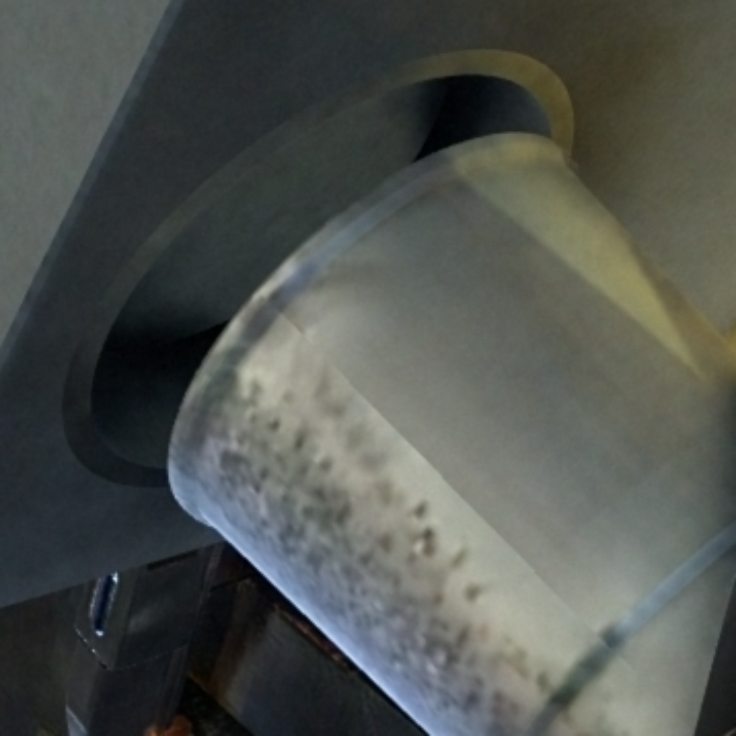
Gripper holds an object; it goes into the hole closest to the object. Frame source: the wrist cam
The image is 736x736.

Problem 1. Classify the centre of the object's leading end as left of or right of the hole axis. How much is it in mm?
0.6 mm right

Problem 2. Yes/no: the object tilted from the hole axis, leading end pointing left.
yes

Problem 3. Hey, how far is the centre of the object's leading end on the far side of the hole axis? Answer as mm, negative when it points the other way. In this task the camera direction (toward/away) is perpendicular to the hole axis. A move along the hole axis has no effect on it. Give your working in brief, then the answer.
Leading end at (380, 333), hole at (335, 285)
Gap along the axis ≈ 5.0 mm
Pushed straight in, it lands at (358, 305)
Its miss has a component of 30.2 px away from the camera
Scale that way ≈ 3.49 px/mm
Offset = 30.2 / 3.49 = 8.7 mm
So: 8.7

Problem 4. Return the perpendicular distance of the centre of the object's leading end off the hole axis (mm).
8.7
